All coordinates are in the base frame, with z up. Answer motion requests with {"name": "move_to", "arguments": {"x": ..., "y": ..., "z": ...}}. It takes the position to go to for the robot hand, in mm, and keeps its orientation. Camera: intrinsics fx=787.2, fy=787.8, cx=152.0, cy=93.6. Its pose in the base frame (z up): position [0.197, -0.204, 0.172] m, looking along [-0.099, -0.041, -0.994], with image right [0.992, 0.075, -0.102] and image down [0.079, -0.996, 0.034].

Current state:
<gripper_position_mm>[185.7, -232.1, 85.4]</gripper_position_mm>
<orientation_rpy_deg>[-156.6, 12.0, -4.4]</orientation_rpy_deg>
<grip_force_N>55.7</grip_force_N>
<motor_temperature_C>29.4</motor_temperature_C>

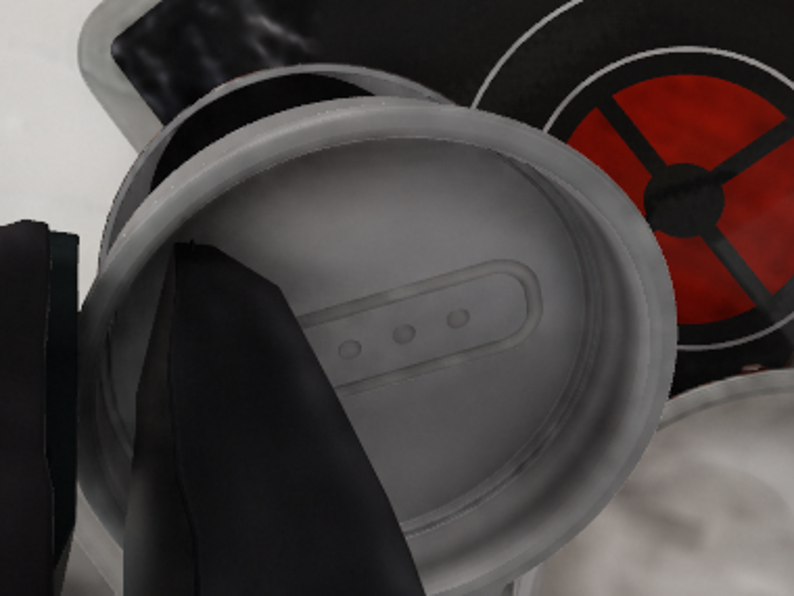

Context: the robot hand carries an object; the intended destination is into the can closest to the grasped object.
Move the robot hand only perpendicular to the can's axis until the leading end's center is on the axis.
{"name": "move_to", "arguments": {"x": 185.0, "y": -231.7, "z": 85.4}}

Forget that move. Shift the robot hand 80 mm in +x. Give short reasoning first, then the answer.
Now at [185.7, -232.1, 85.4]
Move by [80.0, 0.0, 0.0]
x: 185.7 + 80.0 = 265.7
y: -232.1 + 0.0 = -232.1
z: 85.4 + 0.0 = 85.4
Answer: {"name": "move_to", "arguments": {"x": 265.7, "y": -232.1, "z": 85.4}}
